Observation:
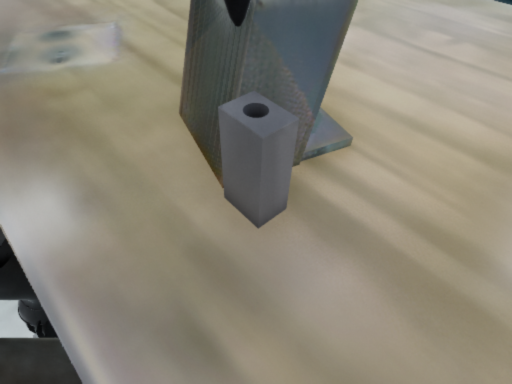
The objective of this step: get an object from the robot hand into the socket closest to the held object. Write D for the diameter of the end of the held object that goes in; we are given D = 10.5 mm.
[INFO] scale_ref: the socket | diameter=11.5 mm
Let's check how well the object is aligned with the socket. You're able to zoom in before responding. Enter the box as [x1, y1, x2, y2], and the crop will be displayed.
[170, 0, 330, 160]
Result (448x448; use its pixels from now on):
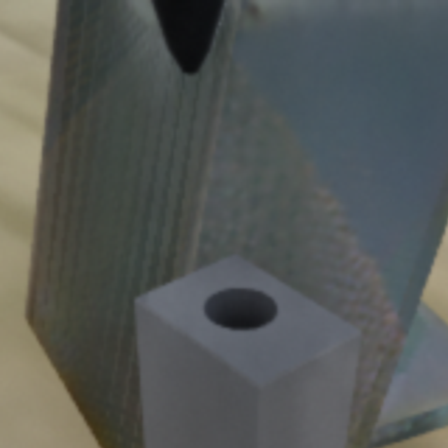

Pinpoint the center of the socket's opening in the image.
[240, 308]

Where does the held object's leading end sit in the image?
[190, 70]

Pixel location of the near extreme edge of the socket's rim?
[241, 330]

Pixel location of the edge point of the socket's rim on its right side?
[278, 309]

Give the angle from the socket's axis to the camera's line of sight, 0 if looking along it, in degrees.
56.8°

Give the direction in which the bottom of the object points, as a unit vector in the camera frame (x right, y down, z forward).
[-0.02, 0.67, 0.74]

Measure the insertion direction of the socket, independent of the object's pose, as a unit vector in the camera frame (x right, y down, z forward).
[-0.02, 0.68, 0.73]

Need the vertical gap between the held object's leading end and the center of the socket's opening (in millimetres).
33.9 mm

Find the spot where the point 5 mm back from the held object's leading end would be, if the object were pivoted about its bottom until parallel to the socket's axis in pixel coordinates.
[189, 28]

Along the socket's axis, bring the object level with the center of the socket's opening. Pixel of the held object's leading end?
[193, 297]

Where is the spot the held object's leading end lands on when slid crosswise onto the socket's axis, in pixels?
[247, 80]

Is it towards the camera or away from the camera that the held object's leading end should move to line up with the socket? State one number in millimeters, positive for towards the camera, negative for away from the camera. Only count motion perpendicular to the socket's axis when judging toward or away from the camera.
2.9

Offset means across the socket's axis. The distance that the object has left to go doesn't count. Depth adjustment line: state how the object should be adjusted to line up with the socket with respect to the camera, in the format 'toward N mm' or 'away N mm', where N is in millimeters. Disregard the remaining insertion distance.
toward 2.9 mm

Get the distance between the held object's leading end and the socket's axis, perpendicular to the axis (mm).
7.9 mm
